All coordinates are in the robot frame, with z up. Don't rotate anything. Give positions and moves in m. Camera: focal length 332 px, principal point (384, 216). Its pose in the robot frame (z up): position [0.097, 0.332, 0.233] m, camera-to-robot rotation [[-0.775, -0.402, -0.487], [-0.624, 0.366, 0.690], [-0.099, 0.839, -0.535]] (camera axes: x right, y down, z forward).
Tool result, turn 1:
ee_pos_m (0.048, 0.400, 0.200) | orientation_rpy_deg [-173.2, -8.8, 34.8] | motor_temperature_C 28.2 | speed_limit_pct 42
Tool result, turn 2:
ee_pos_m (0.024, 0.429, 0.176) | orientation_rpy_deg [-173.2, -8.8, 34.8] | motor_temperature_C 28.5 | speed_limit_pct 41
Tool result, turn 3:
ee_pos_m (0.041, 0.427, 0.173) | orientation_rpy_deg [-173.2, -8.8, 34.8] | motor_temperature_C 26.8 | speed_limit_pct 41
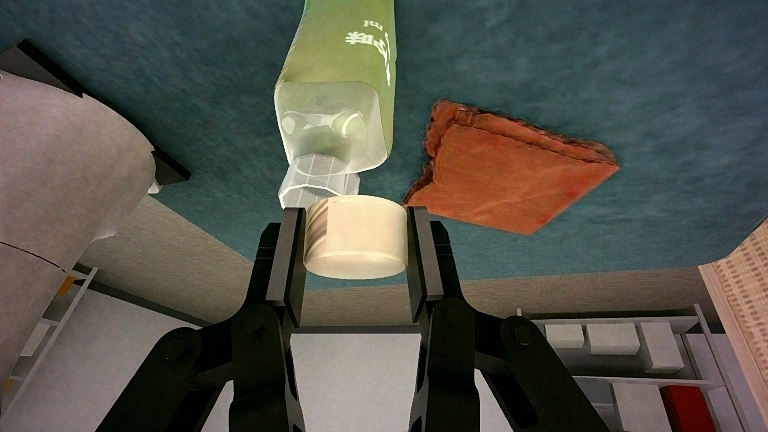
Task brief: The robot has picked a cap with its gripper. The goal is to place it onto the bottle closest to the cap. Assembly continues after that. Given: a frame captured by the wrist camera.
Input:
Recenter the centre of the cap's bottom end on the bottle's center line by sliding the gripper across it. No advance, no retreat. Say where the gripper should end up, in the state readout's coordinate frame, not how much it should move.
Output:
(0.049, 0.448, 0.173)
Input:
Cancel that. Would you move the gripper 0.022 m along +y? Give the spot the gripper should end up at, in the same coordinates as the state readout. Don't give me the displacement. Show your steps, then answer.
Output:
Now at (0.041, 0.427, 0.173)
Move by (0.000, 0.022, 0.000)
x: 0.041 + 0.000 = 0.041
y: 0.427 + 0.022 = 0.449
z: 0.173 + 0.000 = 0.173
Answer: (0.041, 0.449, 0.173)
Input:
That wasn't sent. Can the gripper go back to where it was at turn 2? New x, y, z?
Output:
(0.024, 0.429, 0.176)
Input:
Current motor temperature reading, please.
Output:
26.8 C
